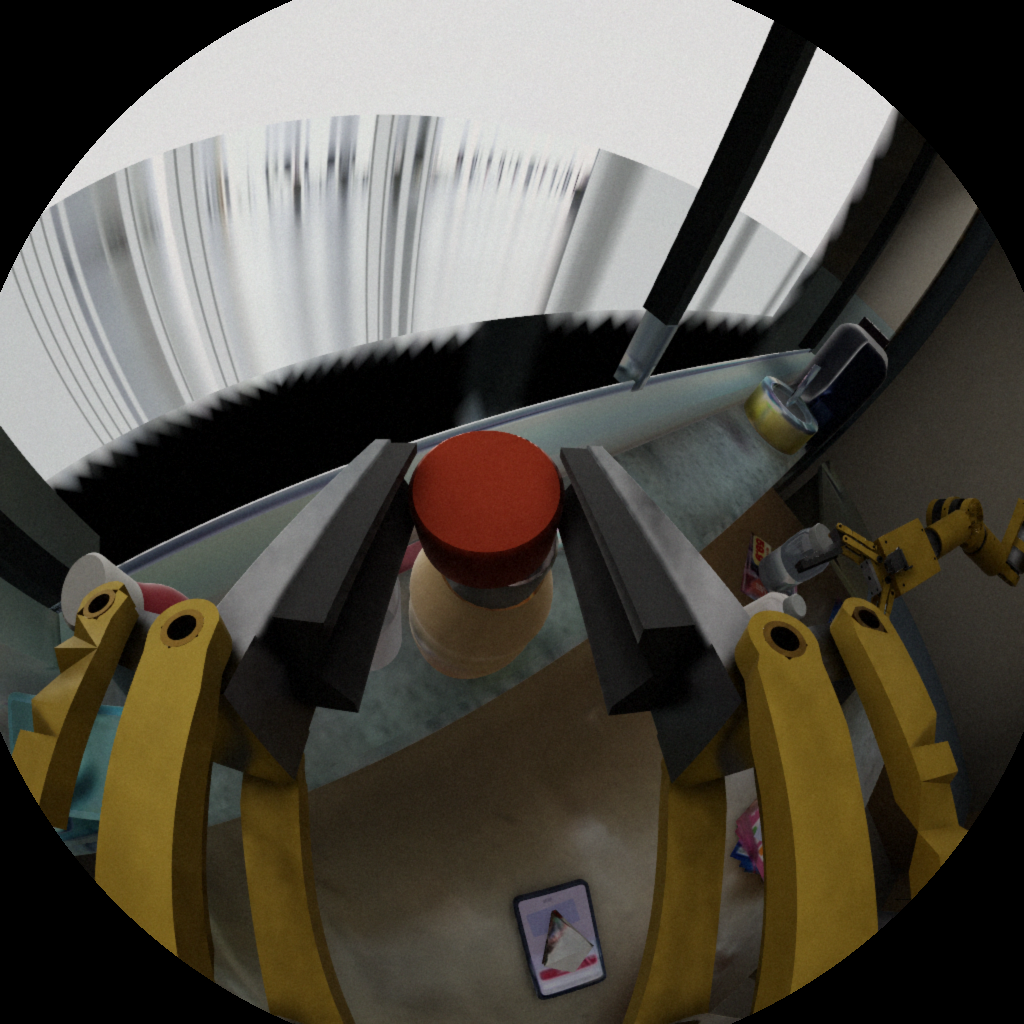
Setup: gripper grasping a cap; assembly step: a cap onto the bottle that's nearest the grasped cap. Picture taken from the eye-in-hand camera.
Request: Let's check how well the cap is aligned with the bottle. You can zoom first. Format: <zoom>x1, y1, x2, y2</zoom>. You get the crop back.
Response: <zoom>350, 420, 620, 690</zoom>
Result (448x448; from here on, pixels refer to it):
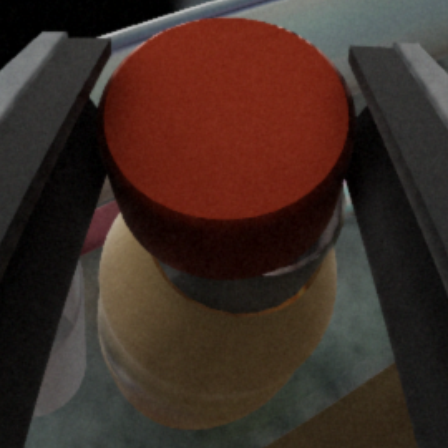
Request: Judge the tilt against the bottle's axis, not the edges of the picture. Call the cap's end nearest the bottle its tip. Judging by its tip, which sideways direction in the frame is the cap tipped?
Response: Right
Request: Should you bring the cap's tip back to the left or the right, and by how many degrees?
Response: The left, 9°
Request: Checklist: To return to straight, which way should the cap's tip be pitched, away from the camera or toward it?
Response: The tip should be pitched 4° toward the camera.
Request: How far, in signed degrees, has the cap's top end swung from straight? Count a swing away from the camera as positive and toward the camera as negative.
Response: -4°
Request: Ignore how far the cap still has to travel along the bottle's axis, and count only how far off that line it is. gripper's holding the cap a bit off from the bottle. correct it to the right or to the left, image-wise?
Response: to the right
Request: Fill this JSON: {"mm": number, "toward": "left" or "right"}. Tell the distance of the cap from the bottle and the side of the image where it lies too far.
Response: {"mm": 5.5, "toward": "left"}
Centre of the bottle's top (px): (253, 190)
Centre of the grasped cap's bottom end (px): (227, 173)
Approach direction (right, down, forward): [-0.22, 0.52, 0.82]
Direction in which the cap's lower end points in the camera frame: [-0.05, 0.52, 0.85]
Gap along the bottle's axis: 5.0 mm
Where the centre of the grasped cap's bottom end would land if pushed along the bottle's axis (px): (222, 186)
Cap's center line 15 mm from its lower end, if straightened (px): (242, 125)
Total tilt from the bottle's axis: 10°
